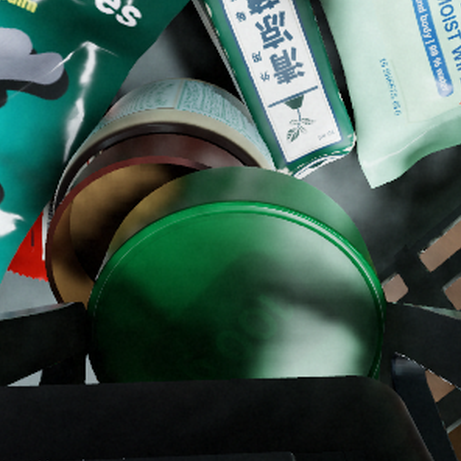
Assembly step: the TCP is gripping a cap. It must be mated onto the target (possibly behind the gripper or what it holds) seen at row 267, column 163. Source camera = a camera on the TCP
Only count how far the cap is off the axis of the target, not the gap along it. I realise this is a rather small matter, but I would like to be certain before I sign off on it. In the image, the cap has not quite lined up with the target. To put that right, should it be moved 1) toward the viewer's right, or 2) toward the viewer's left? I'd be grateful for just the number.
2

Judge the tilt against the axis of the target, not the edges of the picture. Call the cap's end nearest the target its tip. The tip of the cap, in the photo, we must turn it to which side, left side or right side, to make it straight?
left

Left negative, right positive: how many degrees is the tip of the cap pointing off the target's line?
1.7°

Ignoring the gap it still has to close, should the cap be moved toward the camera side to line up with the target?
Yes

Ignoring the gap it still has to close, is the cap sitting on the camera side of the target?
No

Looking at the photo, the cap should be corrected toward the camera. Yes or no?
Yes
